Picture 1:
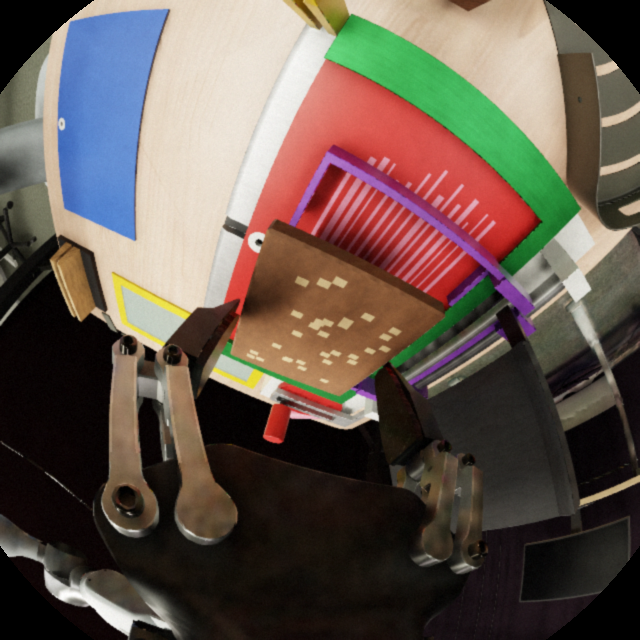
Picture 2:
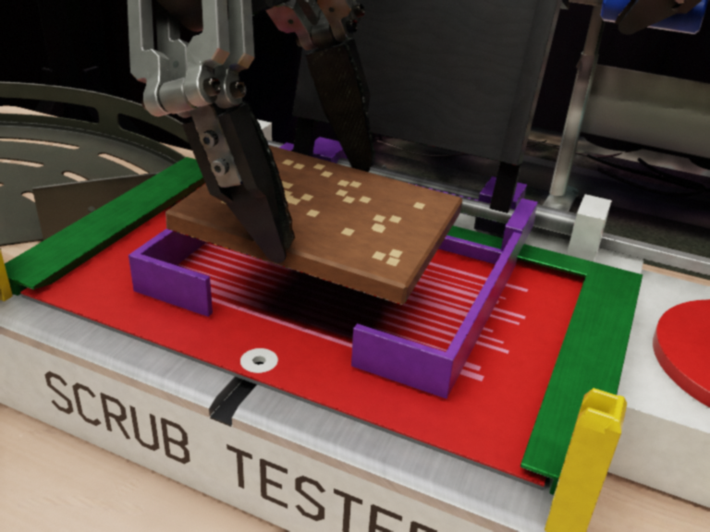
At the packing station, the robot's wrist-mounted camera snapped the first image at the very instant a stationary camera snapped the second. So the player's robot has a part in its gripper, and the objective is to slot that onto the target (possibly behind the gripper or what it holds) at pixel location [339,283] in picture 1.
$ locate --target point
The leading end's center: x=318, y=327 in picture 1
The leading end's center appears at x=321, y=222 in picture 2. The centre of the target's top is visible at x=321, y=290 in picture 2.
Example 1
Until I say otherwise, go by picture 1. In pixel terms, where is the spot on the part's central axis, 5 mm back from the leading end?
x=317, y=334
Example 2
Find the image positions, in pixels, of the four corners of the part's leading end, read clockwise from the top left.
x=275, y=216, x=444, y=302, x=342, y=385, x=234, y=343
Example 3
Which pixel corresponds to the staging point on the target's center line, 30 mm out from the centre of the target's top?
x=332, y=316
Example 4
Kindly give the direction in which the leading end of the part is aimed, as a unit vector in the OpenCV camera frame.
[0.19, -0.75, 0.63]
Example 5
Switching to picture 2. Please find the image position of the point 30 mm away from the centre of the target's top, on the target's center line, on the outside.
x=323, y=235
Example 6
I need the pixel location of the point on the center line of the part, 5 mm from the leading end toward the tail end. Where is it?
x=322, y=211
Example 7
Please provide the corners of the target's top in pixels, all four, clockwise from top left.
x=33, y=297, x=207, y=182, x=584, y=284, x=518, y=476
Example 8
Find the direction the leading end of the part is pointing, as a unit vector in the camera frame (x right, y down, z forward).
[-0.10, 0.83, 0.55]
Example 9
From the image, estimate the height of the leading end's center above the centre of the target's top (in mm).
39.9 mm
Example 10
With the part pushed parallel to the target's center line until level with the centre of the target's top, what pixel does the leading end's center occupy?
x=319, y=298
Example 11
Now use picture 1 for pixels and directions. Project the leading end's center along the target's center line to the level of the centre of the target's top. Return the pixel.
x=330, y=280
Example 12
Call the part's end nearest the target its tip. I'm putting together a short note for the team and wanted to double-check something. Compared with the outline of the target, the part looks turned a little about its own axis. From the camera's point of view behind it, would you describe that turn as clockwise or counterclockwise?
Counterclockwise
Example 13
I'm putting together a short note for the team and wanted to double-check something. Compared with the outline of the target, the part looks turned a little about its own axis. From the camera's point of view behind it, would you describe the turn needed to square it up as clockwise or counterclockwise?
Clockwise
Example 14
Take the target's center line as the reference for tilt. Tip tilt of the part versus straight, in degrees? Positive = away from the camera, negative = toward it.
-3°
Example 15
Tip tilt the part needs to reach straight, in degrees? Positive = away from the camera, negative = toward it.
+3°
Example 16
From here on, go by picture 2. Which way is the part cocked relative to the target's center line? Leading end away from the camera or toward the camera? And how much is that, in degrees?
away, 1 degree
